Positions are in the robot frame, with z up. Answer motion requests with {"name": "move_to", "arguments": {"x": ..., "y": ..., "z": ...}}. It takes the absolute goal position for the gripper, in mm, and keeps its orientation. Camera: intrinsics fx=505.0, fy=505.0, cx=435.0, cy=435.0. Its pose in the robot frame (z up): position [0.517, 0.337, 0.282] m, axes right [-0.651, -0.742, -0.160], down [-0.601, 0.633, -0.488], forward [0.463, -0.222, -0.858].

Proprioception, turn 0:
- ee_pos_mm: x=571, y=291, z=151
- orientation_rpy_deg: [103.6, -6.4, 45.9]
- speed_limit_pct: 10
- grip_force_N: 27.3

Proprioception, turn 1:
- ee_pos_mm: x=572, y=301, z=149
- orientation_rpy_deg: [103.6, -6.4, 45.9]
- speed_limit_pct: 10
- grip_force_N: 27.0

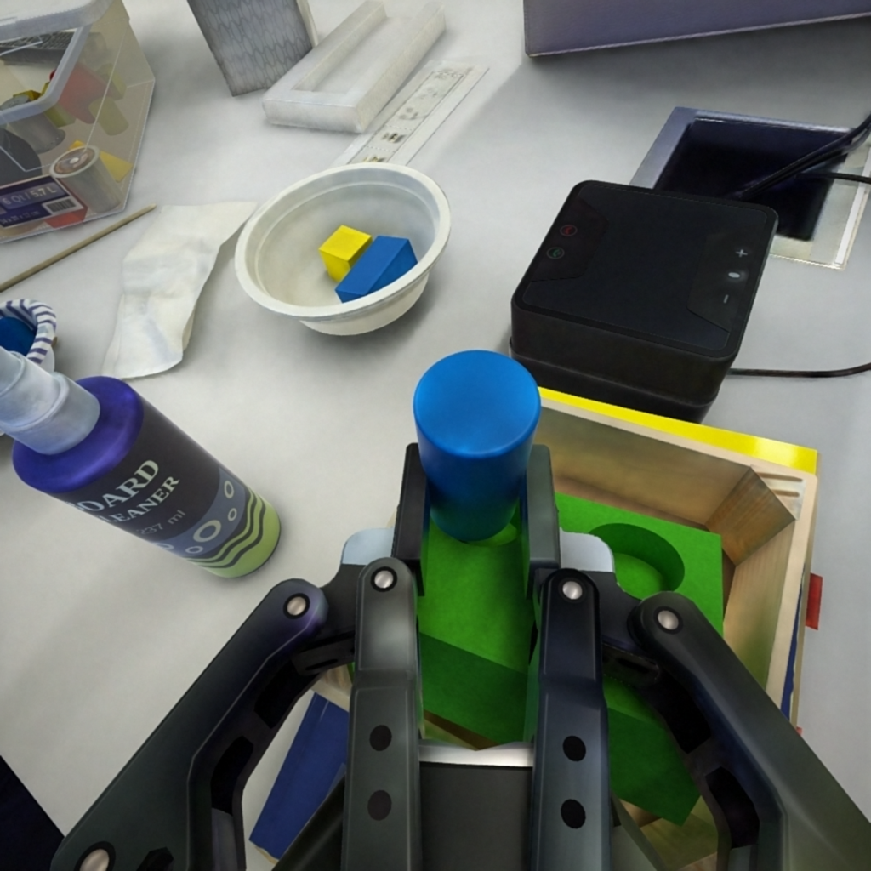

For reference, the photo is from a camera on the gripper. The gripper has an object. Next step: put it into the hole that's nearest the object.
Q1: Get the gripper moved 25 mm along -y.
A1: {"name": "move_to", "arguments": {"x": 572, "y": 276, "z": 149}}
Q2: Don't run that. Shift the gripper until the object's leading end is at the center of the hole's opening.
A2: {"name": "move_to", "arguments": {"x": 568, "y": 301, "z": 142}}
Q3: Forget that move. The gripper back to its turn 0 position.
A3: {"name": "move_to", "arguments": {"x": 571, "y": 291, "z": 151}}
